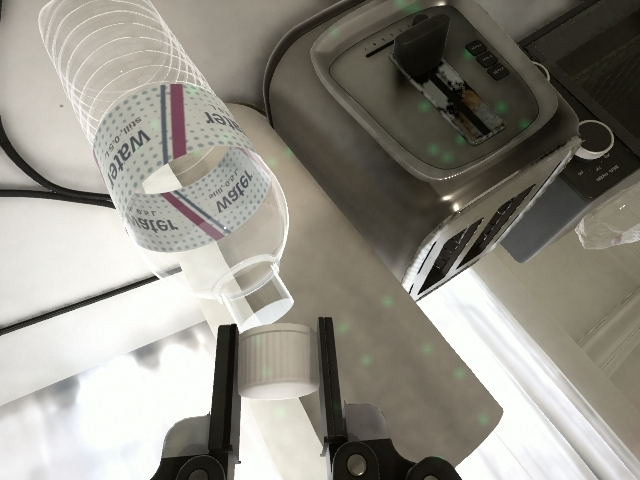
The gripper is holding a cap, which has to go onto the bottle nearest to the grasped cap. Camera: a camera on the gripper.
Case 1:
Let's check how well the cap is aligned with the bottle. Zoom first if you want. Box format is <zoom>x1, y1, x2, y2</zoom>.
<zoom>200, 260, 340, 400</zoom>
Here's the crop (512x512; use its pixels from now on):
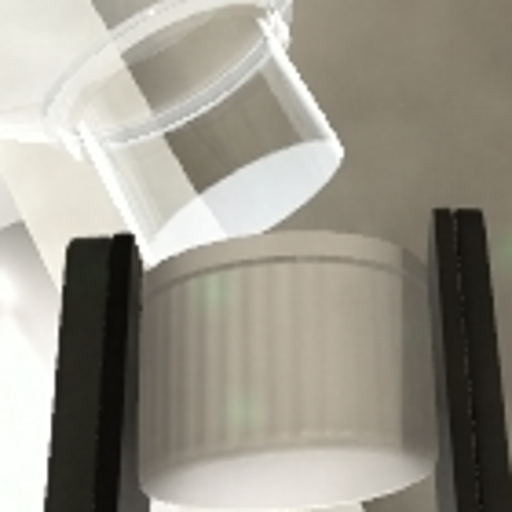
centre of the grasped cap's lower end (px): (283, 284)
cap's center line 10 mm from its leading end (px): (287, 390)
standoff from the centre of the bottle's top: 9.5 mm
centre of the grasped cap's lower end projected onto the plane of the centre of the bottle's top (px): (236, 202)
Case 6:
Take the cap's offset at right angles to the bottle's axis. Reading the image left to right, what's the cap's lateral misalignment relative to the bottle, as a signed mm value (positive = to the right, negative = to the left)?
-0.7 mm
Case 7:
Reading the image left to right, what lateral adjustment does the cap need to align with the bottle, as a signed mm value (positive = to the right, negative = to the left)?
+0.7 mm
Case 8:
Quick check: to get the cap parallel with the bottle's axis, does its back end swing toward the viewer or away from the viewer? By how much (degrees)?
8° away
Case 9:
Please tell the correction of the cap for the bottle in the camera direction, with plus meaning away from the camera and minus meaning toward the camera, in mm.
+2.9 mm
